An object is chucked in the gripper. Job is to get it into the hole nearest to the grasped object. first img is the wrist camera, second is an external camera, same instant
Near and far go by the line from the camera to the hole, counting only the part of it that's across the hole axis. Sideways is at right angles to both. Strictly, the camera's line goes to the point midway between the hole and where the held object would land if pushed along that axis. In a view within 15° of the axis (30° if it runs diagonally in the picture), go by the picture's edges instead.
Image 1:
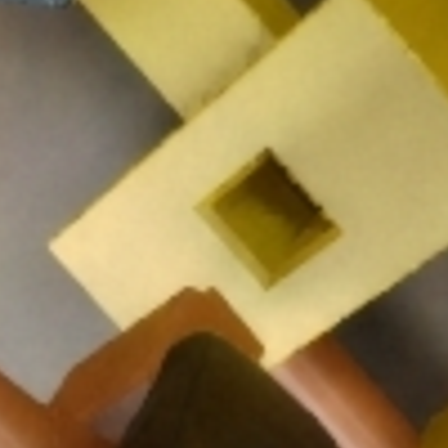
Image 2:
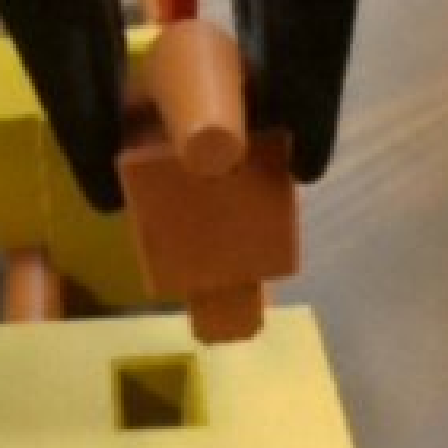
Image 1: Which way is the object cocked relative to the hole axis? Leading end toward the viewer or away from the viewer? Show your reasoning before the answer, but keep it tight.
If it were straight, the object would be seen about 36° from end-on
It's seen about 27° from end-on
Its back end leans 36 - 27 = 9° toward the viewer, so its leading end points away from the viewer
So: Away
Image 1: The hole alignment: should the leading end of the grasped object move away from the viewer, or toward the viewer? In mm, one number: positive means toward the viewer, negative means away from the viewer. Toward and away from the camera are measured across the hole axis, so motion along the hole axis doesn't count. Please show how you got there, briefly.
Image 1: leading end at (213, 326), hole at (267, 220)
Image 2: leading end at (226, 325), hole at (157, 391)
Let g be the gap along the axis, d the offset away from image 1's camera, and s the offset to the right in image 1
s ≈ 2.4 mm
In image 1 it looks 10.9 mm out along the axis: 0.52 g + 0.85 d - 0.01 s = 10.9
In image 2 it looks 7.5 mm across the axis (right is positive): 0.93 d - 0.36 s = 7.5
Solving: g = 6.3 mm, d = 9.0 mm
So: 9.0
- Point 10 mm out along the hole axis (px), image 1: (229, 265)
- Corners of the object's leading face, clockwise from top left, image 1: (163, 318), (217, 280), (263, 334), (209, 371)
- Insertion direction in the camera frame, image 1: [0.39, -0.43, 0.82]
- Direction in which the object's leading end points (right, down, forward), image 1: [0.21, -0.38, 0.90]
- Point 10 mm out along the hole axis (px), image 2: (161, 339)
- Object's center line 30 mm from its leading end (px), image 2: (195, 99)
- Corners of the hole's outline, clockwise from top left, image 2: (114, 361), (192, 356), (203, 422), (120, 428)
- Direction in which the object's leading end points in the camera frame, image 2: [0.22, 0.72, 0.66]
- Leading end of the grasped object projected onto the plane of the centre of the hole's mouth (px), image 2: (220, 358)
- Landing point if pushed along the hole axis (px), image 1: (237, 296)
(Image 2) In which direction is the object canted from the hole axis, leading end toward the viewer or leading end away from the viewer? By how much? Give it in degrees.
Toward, 2 deg
